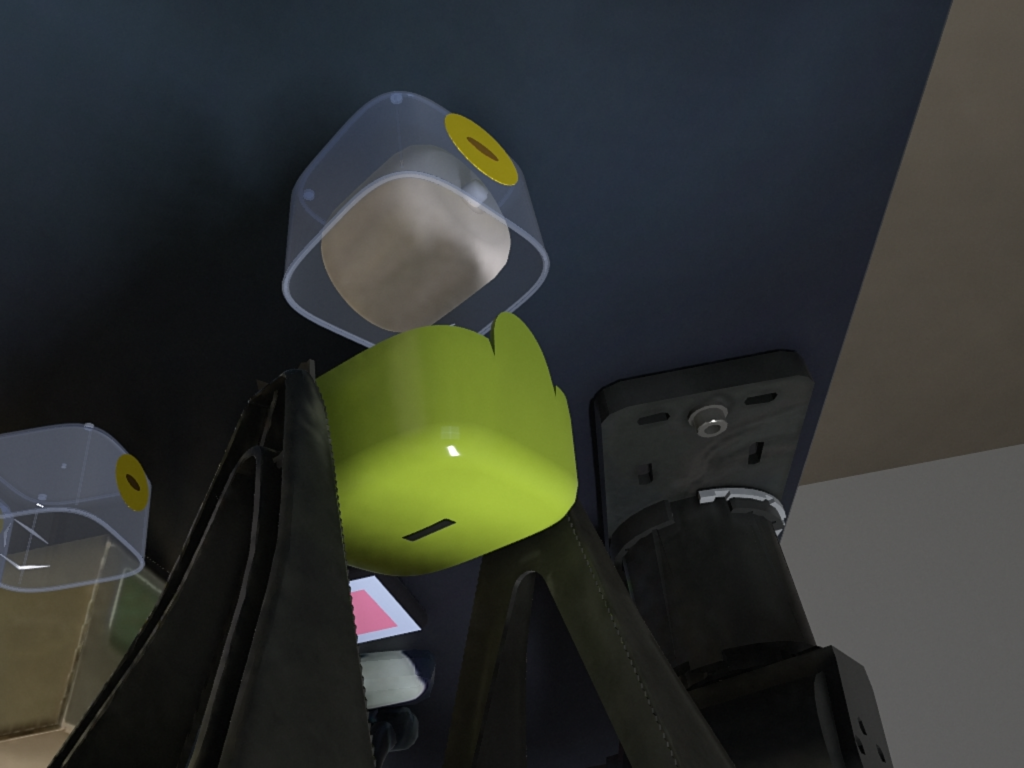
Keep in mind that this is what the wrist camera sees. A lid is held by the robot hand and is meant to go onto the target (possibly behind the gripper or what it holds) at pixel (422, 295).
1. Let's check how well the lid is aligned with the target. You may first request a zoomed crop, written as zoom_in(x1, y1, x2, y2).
zoom_in(140, 130, 600, 590)
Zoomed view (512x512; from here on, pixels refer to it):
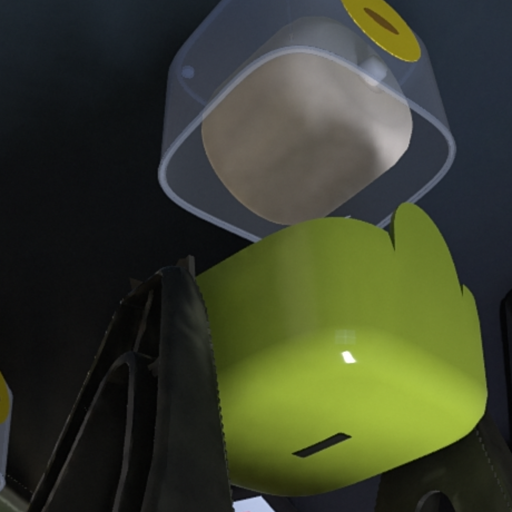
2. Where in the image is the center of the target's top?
(314, 184)
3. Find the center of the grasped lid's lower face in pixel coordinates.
(306, 269)
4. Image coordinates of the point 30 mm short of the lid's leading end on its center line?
(321, 440)
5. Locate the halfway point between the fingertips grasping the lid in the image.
(311, 339)
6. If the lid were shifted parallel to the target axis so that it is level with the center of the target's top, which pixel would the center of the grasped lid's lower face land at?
(296, 159)
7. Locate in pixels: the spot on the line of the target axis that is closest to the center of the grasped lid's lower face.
(325, 292)
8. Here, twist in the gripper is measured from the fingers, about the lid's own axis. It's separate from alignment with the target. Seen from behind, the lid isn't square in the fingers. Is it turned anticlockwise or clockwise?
clockwise
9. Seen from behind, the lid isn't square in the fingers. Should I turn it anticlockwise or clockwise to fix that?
anticlockwise
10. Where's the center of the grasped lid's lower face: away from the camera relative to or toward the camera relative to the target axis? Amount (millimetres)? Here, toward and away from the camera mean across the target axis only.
Toward, 7 mm
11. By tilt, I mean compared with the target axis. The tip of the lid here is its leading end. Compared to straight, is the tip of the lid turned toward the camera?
Yes
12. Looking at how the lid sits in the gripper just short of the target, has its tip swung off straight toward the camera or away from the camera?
Its tip has swung 4° toward the camera.
